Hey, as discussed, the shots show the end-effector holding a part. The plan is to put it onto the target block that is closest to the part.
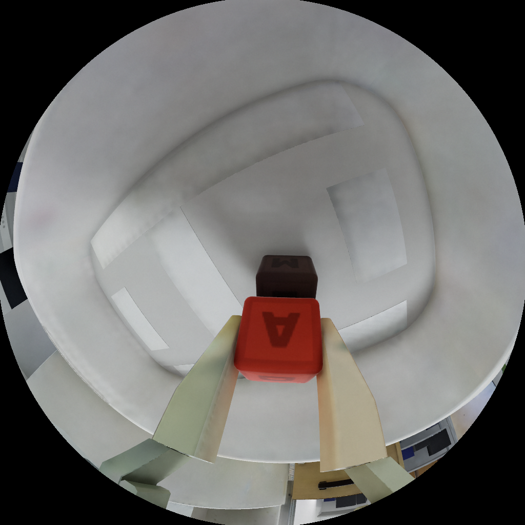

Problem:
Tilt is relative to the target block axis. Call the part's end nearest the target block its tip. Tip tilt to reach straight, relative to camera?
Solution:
24° away from the camera.
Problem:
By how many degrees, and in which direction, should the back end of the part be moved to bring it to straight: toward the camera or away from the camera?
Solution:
24°, toward the camera
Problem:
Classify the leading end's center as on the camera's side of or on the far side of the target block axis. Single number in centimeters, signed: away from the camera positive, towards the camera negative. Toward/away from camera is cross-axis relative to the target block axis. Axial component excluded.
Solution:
0.1
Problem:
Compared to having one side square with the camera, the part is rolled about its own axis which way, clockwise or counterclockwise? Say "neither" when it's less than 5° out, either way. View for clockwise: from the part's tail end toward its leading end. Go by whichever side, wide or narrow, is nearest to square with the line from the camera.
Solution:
neither
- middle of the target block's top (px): [285, 302]
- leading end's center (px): [281, 313]
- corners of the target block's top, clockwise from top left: [256, 275], [317, 277], [311, 325], [258, 323]
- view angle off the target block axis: 34°
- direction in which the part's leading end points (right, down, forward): [0.10, -0.71, 0.70]
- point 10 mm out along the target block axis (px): [285, 313]
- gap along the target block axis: 0.9 cm
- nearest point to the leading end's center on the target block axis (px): [285, 312]
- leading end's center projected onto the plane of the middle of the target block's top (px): [282, 303]
